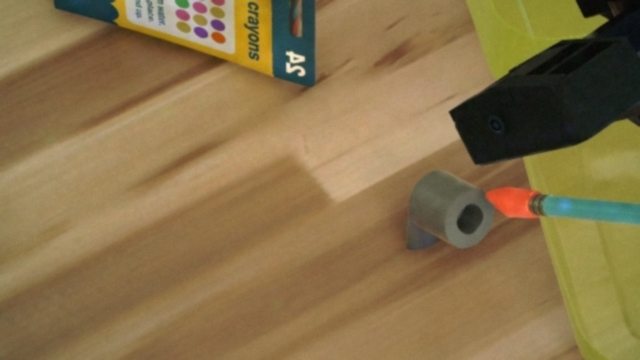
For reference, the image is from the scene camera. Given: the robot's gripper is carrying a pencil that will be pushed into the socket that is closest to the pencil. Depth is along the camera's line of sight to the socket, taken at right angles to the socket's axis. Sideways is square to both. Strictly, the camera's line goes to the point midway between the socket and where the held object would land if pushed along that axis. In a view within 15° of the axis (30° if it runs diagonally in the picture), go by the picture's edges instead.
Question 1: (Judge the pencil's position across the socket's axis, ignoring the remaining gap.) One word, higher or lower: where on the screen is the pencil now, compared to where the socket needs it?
higher

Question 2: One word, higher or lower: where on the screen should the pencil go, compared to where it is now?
lower

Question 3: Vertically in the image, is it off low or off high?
High

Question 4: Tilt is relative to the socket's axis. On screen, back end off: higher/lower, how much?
Higher, 15°
